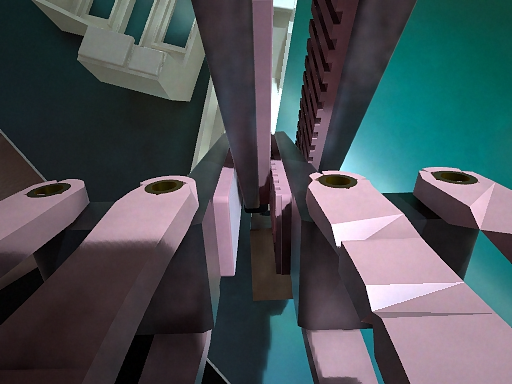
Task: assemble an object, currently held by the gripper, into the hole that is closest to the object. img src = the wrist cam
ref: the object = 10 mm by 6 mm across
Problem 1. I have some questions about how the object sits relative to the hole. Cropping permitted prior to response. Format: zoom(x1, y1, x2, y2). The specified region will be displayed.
zoom(190, 130, 330, 270)
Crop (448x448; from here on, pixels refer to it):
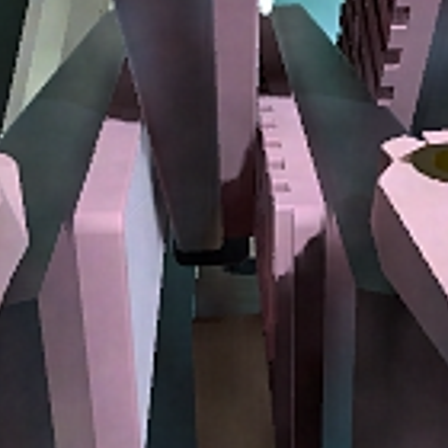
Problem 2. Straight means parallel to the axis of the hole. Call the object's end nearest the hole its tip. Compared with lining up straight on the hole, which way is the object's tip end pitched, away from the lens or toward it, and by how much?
Away from the lens, 7°
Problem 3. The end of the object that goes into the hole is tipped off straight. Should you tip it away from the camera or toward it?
toward
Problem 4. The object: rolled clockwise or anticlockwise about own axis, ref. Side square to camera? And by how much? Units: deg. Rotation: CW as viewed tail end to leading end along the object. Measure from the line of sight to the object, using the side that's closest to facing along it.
anticlockwise, 6°
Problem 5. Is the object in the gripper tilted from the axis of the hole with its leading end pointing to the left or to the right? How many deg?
left, 1°
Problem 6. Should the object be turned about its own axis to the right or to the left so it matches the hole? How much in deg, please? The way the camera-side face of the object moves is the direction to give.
left, 7°
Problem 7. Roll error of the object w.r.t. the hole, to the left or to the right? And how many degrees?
right, 7°
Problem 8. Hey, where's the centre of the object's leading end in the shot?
[211, 262]
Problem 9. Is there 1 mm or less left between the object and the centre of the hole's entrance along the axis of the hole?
yes
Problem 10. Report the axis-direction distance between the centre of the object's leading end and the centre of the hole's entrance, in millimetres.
1 mm
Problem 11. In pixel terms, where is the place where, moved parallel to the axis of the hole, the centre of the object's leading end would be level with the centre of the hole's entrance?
[211, 267]
